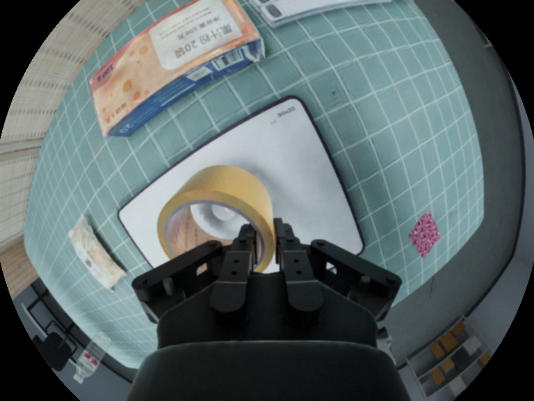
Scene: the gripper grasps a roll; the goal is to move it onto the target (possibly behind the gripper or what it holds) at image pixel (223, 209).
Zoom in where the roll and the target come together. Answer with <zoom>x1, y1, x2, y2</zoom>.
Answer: <zoom>150, 140, 280, 270</zoom>
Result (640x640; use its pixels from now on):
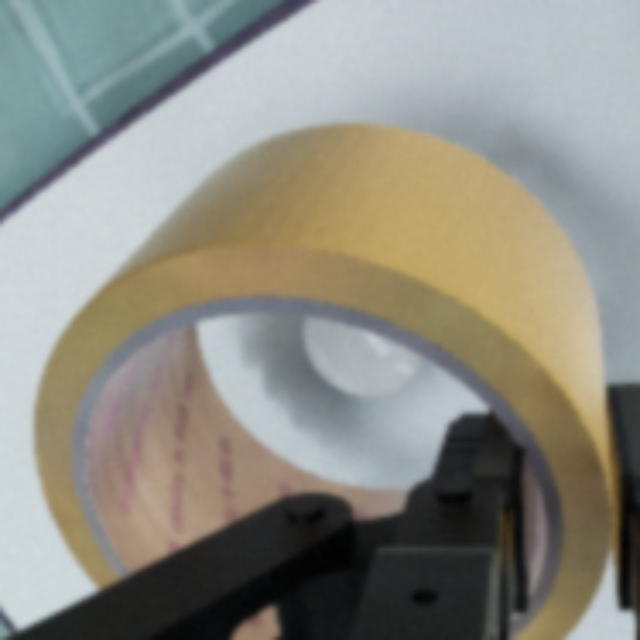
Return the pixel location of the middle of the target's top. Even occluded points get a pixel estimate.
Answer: (361, 341)
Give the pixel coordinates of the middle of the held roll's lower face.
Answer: (368, 346)
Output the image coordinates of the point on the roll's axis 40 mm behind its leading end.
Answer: (326, 464)
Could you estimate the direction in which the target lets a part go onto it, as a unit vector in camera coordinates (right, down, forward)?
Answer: [0.00, -0.28, 0.96]
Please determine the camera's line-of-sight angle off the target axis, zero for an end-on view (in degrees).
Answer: 23 degrees
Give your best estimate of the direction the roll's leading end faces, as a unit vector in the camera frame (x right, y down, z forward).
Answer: [-0.01, -0.45, 0.89]
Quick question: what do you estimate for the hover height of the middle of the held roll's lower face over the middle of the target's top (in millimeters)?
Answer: 18.3 mm
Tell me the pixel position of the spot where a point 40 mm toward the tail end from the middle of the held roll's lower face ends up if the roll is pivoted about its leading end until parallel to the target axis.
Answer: (318, 425)
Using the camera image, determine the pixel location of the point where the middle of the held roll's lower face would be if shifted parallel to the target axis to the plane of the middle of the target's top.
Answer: (385, 319)
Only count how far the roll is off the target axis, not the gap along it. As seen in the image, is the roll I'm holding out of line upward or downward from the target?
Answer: upward
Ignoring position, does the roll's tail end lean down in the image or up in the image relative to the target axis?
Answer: down
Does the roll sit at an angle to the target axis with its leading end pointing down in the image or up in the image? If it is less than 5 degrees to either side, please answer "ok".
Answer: up
